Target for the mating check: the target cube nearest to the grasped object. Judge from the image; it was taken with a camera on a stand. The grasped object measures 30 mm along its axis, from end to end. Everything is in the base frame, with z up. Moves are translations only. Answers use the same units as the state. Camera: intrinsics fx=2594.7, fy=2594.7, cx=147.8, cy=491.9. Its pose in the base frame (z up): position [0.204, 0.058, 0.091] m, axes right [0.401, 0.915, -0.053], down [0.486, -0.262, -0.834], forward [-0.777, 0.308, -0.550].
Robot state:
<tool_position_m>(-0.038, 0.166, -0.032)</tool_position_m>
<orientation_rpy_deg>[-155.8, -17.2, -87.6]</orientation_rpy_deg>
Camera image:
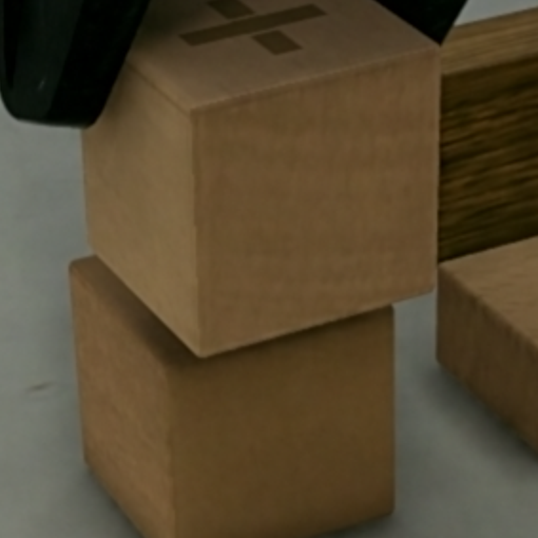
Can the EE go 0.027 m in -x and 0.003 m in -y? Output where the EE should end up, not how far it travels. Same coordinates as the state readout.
(-0.065, 0.163, -0.032)
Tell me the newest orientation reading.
[-155.8, -17.2, -87.6]
